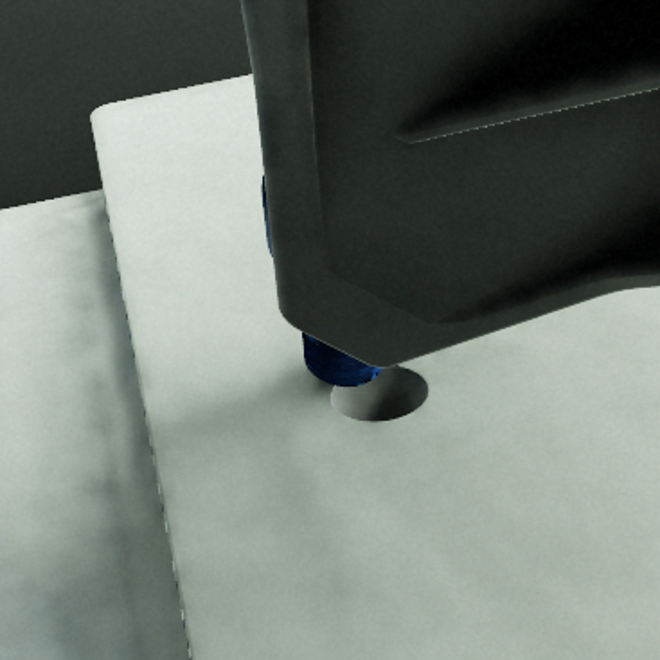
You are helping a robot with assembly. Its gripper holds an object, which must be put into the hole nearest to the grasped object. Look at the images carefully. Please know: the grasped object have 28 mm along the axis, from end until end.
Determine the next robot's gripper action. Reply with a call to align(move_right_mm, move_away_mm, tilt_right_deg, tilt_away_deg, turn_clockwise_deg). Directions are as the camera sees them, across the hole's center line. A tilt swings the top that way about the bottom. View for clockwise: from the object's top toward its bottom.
align(2.7, -3.7, -3, 24, 0)
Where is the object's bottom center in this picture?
(345, 354)
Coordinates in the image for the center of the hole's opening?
(379, 392)
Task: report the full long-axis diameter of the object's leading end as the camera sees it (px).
84
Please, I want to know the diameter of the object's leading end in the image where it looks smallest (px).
70
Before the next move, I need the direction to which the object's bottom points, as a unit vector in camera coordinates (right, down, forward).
[0.18, 0.56, 0.81]
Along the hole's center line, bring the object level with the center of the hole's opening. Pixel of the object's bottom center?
(348, 373)
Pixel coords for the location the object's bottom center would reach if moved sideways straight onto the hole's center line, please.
(376, 372)
